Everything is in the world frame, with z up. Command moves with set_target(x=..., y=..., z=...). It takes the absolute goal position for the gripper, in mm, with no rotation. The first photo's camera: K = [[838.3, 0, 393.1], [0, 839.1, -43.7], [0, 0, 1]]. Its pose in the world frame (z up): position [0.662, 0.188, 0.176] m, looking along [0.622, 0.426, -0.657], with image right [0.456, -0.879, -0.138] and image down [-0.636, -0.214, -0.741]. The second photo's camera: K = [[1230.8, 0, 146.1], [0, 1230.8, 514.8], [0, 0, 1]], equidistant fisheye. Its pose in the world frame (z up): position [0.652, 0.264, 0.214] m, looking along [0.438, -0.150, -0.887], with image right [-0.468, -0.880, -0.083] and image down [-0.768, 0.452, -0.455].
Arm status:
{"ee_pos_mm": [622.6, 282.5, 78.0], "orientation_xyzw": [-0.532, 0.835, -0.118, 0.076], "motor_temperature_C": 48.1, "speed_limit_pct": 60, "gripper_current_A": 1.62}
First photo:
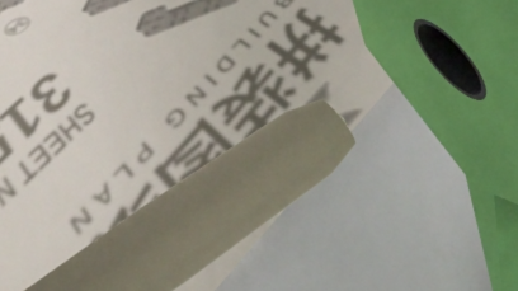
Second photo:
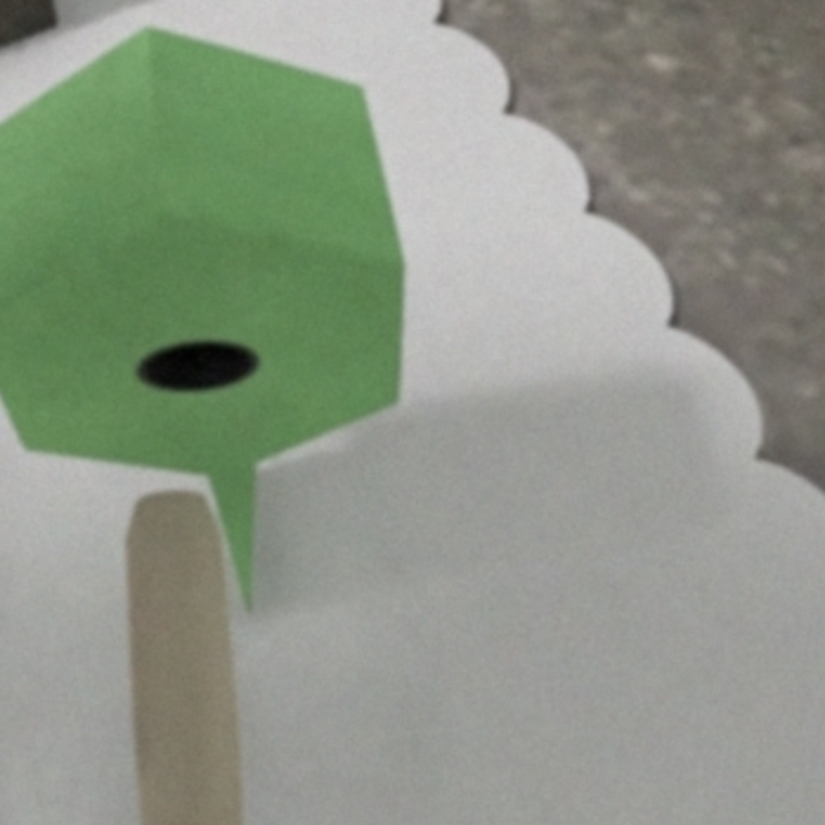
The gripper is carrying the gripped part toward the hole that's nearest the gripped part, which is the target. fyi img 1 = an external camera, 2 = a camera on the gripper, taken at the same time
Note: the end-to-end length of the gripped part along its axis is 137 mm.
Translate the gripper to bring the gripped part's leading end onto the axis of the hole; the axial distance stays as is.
set_target(x=620.6, y=278.1, z=81.5)

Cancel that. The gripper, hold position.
set_target(x=622.6, y=282.5, z=78.0)

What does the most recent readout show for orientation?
[-0.532, 0.835, -0.118, 0.076]
